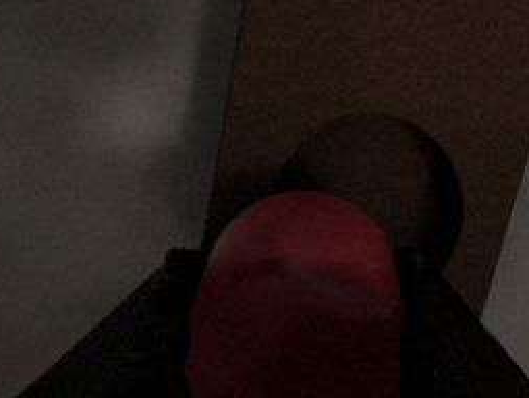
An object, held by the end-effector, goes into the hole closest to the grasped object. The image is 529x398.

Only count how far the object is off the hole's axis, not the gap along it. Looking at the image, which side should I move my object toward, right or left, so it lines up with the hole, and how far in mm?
Right, 9.7 mm

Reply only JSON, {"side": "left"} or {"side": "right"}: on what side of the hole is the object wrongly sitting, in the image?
{"side": "left"}

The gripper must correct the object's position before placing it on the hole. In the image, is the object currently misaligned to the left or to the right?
To the left

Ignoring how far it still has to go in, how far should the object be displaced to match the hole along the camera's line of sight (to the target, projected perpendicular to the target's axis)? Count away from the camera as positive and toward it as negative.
-5.9 mm

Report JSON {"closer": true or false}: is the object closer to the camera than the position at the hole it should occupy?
{"closer": false}

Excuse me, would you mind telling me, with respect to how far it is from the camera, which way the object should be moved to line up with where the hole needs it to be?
Nearer the camera
